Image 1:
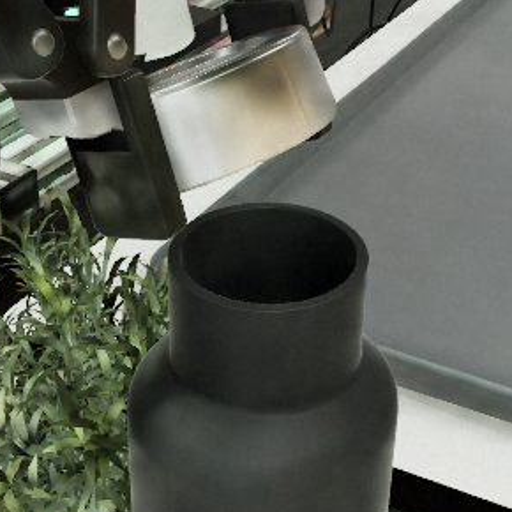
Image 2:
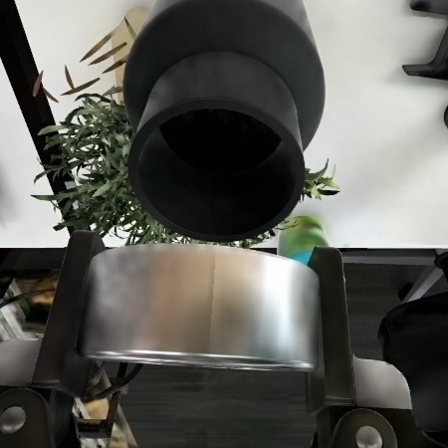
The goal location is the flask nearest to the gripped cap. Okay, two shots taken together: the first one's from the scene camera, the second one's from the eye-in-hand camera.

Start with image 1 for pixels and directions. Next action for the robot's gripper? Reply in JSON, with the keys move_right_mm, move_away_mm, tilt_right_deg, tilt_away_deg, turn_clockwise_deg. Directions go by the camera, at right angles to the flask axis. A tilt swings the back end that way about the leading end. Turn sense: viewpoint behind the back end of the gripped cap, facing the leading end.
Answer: {"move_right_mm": 10.2, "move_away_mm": -8.2, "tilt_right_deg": 24, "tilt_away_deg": -17, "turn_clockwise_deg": 0}
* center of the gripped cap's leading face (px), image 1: [229, 153]
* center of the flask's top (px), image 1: [269, 251]
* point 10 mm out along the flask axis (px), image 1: [270, 217]
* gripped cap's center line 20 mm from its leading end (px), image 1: [196, 77]
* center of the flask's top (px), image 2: [216, 180]
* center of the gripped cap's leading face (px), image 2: [205, 273]
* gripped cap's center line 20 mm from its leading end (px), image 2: [199, 354]
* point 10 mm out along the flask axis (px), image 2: [213, 203]
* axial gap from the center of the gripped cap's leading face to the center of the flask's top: 23 mm
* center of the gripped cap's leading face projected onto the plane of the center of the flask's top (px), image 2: [211, 215]
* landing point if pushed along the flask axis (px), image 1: [228, 233]
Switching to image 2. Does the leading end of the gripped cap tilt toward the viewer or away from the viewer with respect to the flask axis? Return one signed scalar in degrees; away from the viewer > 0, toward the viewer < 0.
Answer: -29
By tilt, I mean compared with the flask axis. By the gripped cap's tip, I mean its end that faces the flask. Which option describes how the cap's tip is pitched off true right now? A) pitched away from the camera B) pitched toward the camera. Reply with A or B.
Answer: B
